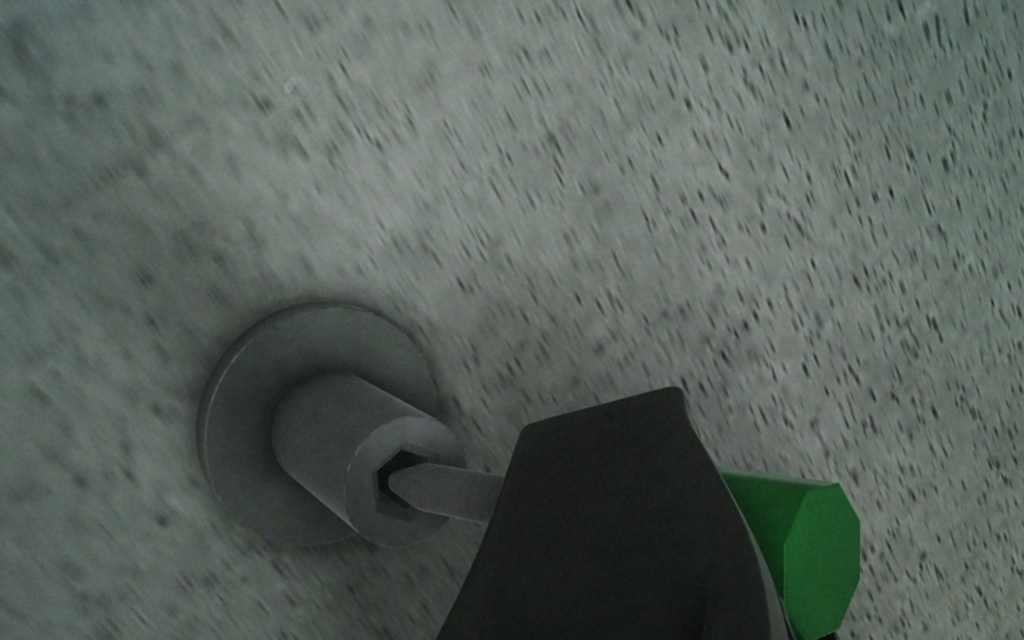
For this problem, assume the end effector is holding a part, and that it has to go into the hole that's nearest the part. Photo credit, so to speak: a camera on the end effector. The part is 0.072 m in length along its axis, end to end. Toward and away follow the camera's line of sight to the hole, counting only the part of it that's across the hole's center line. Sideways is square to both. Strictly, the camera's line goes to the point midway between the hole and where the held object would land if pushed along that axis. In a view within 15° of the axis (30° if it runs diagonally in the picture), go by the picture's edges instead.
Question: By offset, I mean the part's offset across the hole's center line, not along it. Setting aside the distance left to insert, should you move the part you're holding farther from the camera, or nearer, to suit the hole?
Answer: Farther
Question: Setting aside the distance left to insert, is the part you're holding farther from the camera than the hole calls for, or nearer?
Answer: Nearer
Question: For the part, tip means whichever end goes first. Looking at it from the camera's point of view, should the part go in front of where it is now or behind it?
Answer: behind
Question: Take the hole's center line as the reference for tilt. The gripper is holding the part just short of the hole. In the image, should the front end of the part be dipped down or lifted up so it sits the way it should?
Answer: up
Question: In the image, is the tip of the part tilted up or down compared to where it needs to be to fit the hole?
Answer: down
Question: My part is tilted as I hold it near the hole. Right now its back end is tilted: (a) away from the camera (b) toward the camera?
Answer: a
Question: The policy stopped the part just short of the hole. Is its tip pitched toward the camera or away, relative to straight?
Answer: Its tip is pitched toward the camera.
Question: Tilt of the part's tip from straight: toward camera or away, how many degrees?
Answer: Toward, 6°
